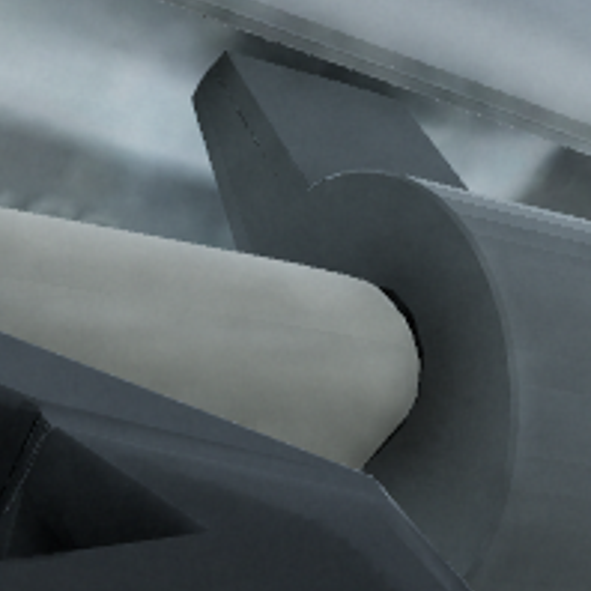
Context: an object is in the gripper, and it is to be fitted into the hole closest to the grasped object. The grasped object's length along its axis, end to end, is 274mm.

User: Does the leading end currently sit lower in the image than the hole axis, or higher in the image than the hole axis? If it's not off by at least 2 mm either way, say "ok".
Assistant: ok
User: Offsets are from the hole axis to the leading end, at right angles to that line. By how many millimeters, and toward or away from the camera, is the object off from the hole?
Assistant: 7.3 mm toward the camera.
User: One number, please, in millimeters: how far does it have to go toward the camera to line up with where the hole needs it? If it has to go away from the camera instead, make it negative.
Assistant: -7.3 mm
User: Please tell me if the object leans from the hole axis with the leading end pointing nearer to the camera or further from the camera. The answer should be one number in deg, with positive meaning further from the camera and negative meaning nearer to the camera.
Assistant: -1
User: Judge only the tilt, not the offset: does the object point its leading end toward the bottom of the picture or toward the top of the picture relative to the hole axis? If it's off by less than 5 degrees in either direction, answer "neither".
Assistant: neither
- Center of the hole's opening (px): (344, 391)
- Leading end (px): (374, 396)
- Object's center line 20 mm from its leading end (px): (222, 372)
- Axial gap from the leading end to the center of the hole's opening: 2.0 mm
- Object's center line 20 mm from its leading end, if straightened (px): (224, 373)
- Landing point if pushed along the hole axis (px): (388, 399)
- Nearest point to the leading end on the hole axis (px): (330, 389)
